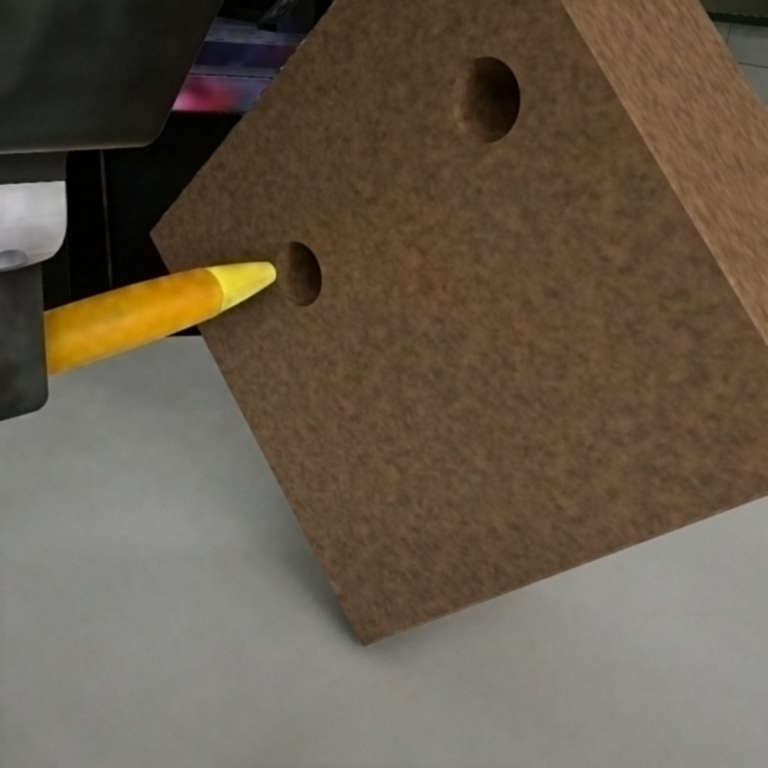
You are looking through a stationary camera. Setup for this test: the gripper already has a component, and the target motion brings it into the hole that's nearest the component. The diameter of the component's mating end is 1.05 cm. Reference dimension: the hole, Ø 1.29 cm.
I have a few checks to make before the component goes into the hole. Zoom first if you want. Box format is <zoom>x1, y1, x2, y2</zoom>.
<zoom>50, 130, 340, 420</zoom>
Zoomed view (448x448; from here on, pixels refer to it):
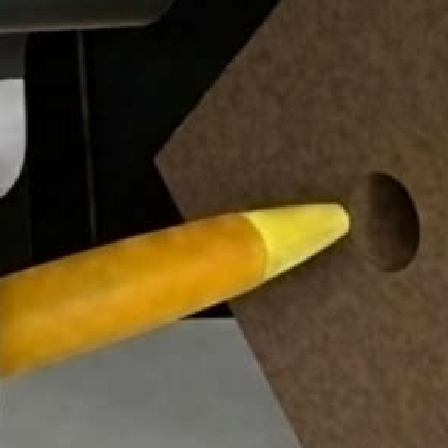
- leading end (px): x=339, y=219
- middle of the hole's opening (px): x=383, y=222
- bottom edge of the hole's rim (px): x=395, y=272
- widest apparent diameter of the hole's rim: 102 px
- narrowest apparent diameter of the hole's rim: 69 px
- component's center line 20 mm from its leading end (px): x=213, y=259
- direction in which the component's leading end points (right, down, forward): [0.66, -0.32, 0.68]
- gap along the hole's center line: 2.8 mm
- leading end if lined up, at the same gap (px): x=367, y=226
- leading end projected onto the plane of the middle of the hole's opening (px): x=355, y=215

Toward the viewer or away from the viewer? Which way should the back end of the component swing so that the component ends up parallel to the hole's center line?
toward

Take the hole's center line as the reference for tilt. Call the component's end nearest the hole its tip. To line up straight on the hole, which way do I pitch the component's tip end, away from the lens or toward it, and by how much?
Away from the lens, 2°

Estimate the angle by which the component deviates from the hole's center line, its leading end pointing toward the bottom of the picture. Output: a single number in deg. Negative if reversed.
-4

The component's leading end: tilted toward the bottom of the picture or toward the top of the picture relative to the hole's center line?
up

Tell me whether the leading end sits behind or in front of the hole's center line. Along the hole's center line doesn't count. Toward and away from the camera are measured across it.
behind
